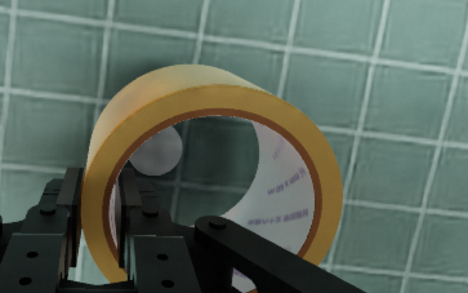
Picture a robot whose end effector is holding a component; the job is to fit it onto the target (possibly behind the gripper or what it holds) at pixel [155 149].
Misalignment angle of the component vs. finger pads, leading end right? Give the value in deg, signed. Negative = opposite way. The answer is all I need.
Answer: +1
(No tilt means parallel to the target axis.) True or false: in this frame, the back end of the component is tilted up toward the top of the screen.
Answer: False
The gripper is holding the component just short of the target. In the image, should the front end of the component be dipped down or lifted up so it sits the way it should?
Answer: down
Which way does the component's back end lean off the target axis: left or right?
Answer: left
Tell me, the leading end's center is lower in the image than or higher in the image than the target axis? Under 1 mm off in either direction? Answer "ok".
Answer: lower
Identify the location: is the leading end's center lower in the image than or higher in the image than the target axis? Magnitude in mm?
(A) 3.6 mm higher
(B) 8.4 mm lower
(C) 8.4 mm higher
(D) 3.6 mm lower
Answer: D
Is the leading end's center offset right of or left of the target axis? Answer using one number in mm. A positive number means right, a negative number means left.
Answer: +12.9
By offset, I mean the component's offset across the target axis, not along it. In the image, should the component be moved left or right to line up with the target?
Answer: Left
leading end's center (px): (184, 159)
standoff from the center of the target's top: 6.8 mm
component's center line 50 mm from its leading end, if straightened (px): (219, 194)
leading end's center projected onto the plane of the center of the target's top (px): (180, 156)
